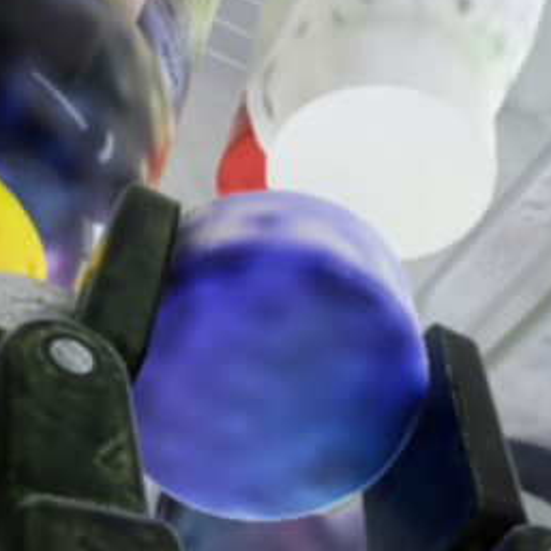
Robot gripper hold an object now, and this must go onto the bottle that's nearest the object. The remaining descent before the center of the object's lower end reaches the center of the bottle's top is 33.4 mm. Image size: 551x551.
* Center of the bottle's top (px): (379, 180)
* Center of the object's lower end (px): (266, 323)
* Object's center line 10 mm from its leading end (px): (265, 363)
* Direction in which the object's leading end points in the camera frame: [-0.02, -0.41, 0.91]
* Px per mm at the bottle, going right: 6.4
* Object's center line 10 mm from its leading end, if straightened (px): (255, 381)

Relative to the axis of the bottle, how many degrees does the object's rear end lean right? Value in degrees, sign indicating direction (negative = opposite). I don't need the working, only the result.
6

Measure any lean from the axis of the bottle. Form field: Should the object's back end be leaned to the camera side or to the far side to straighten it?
The back end should be leaned 18° to the far side.

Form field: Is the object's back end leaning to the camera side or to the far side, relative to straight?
The back end leans 18° to the camera side.
